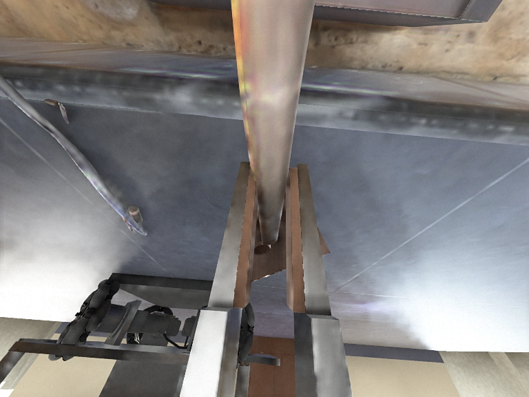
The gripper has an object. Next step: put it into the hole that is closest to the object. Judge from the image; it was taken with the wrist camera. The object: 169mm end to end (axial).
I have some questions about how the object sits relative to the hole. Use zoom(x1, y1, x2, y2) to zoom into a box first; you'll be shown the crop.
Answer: zoom(230, 200, 330, 300)
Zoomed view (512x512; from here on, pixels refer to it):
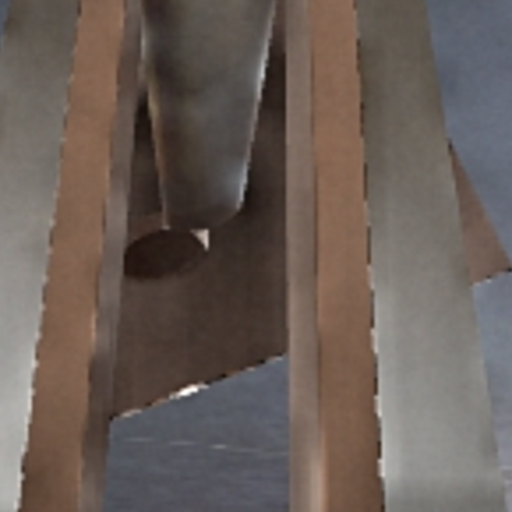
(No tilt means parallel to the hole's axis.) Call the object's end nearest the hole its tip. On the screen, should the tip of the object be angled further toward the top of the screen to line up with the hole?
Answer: Yes
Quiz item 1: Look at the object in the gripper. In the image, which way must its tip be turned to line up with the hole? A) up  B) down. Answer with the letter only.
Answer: A
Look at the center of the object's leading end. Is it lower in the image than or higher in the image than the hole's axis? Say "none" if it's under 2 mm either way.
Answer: higher
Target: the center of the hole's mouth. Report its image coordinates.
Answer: (160, 245)
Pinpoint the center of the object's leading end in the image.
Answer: (202, 214)
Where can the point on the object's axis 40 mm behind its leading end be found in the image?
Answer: (211, 45)
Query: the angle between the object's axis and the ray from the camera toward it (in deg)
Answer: 23.5°
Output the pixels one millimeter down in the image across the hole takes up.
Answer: 7.7
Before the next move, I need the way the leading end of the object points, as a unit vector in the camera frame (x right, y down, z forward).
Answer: [0.00, 0.63, 0.78]
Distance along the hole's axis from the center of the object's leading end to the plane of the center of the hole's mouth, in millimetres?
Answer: Can't tell exactly when looking along the axis: about 0 to 8 mm. A side view would help.
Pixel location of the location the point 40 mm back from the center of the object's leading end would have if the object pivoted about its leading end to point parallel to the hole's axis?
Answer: (219, 121)
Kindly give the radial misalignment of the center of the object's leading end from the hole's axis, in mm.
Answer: 7.0 mm
